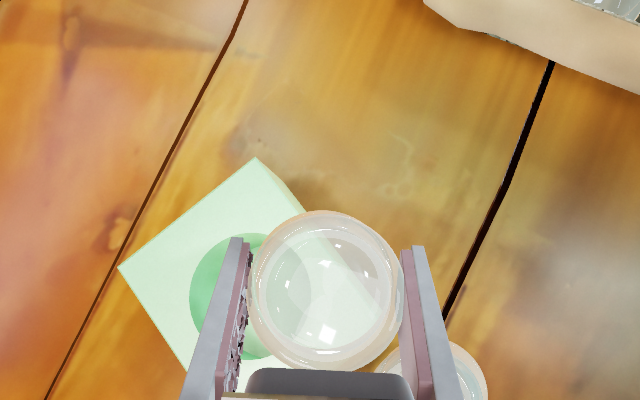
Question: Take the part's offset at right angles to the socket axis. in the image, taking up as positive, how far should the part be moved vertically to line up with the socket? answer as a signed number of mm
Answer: -2 mm
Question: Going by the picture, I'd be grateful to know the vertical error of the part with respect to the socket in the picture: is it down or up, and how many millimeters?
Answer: Up, 2 mm
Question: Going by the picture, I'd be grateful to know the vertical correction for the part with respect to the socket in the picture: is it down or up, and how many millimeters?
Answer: Down, 2 mm
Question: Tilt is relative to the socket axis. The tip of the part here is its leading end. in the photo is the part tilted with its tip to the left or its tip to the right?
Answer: left
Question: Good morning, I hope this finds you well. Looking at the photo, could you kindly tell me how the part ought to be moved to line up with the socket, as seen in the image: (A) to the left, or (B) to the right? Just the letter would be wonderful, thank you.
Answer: A
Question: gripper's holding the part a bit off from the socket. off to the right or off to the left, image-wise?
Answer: to the right
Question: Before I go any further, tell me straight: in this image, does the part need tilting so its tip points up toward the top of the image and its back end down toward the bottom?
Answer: No
